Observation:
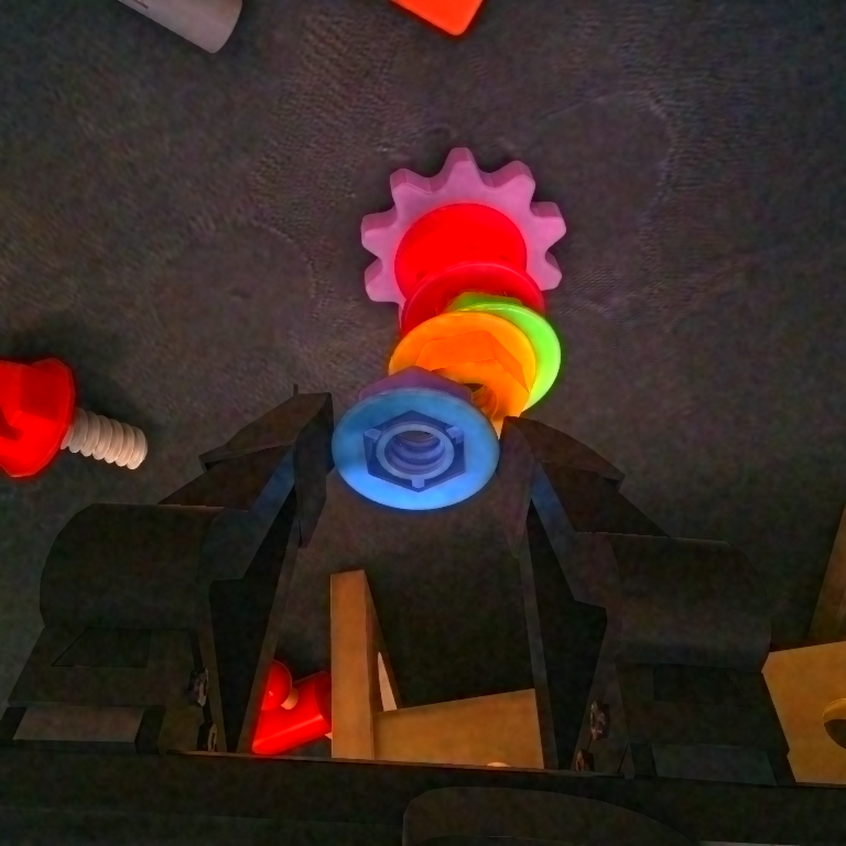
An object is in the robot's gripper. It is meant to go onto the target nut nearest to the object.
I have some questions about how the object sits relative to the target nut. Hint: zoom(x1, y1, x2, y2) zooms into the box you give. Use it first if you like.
zoom(240, 210, 640, 610)
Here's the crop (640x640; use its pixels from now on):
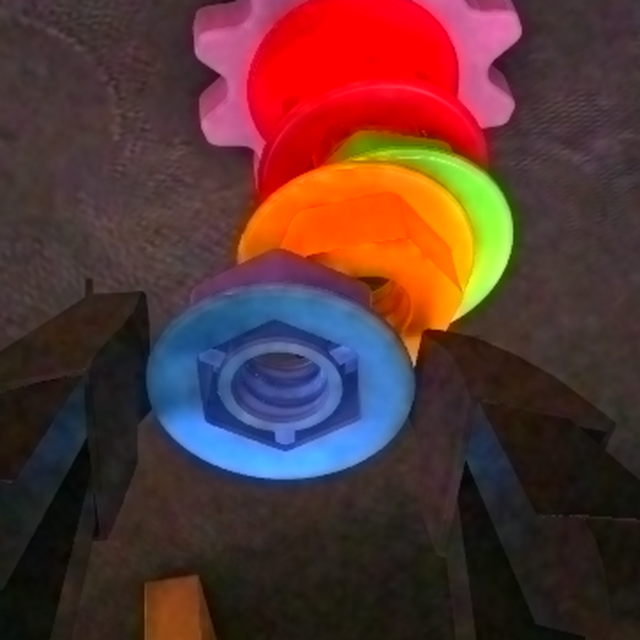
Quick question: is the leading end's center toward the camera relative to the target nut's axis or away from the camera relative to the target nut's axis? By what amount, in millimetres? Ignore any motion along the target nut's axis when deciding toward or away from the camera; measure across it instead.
toward, 2 mm
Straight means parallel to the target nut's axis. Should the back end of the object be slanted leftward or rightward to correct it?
It should be slanted rightward.
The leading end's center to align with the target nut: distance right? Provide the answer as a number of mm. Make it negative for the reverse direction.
11
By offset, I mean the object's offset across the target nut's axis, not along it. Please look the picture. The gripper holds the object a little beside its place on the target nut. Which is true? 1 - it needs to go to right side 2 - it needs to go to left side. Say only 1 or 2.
1
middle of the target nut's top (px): (366, 314)
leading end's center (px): (283, 325)
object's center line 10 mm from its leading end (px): (280, 376)
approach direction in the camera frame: [-0.09, -0.65, 0.75]
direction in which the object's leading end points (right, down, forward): [0.03, -0.67, 0.74]
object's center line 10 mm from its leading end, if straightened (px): (289, 375)
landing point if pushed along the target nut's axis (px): (282, 318)
